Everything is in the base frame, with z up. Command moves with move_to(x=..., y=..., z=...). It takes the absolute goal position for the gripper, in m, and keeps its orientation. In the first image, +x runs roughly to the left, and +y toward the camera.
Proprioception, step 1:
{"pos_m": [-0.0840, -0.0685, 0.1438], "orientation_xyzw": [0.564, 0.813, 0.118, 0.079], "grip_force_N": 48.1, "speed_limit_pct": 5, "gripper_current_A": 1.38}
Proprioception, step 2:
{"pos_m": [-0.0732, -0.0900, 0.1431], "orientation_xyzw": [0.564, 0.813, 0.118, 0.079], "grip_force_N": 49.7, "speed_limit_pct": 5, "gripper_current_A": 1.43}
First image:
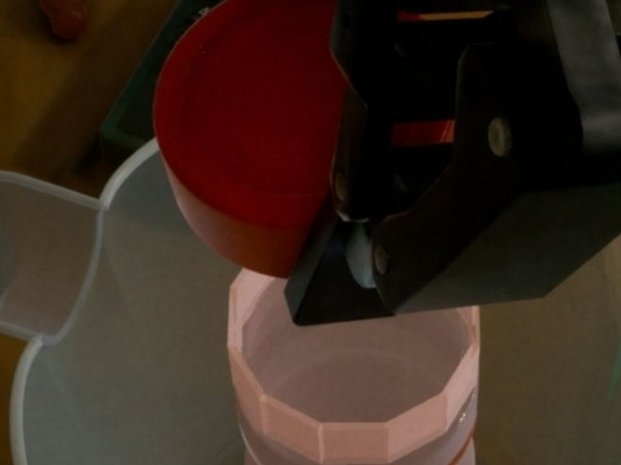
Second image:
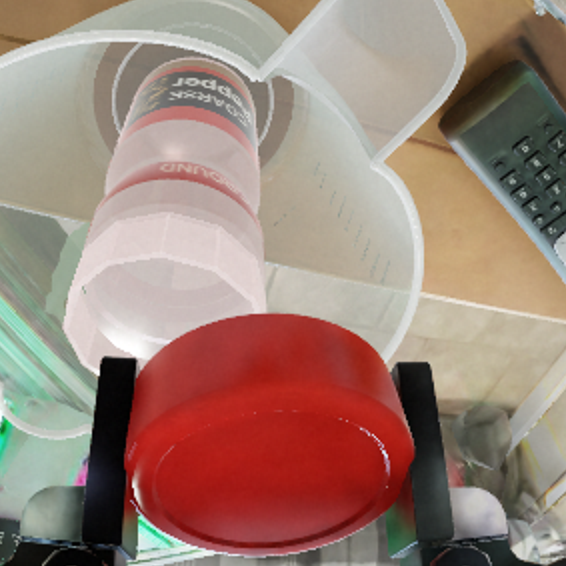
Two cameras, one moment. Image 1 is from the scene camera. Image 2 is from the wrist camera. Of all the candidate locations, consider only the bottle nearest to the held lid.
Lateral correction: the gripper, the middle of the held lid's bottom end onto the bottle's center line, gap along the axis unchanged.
move_to(x=-0.0814, y=-0.0692, z=0.1431)

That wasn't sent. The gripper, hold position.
move_to(x=-0.0732, y=-0.0900, z=0.1431)
